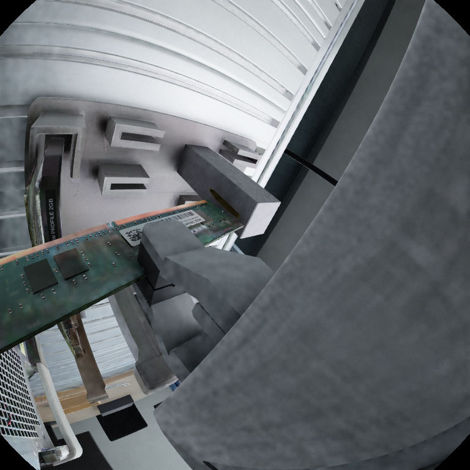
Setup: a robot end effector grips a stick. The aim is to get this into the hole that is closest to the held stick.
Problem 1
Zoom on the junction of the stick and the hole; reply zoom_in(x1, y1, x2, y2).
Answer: zoom_in(50, 90, 290, 330)
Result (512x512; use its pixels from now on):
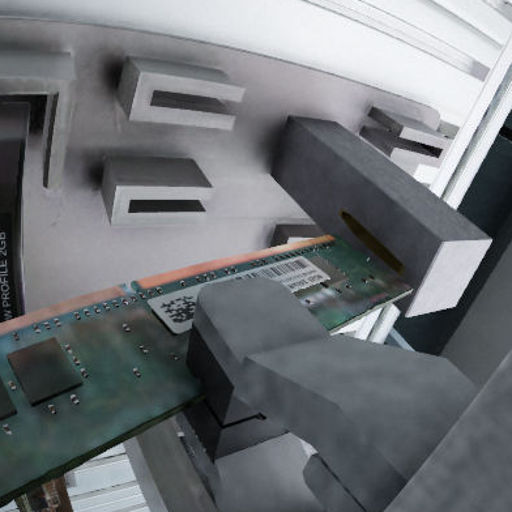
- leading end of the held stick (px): (371, 261)
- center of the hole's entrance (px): (369, 240)
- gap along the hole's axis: 5.5 mm
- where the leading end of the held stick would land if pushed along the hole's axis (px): (385, 260)
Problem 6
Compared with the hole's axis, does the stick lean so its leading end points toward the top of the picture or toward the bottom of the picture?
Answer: up
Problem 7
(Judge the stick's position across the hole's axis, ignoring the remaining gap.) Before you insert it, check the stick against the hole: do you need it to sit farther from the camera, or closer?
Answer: Farther
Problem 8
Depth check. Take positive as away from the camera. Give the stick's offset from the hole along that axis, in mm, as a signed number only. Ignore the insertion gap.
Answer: -6.8
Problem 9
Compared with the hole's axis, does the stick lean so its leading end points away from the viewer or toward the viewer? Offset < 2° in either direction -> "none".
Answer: away
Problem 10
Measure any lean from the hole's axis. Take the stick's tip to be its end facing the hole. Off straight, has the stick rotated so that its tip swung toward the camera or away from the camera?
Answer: Away from the camera
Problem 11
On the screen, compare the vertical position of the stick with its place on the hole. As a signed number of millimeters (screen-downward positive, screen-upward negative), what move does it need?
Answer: -6.8 mm
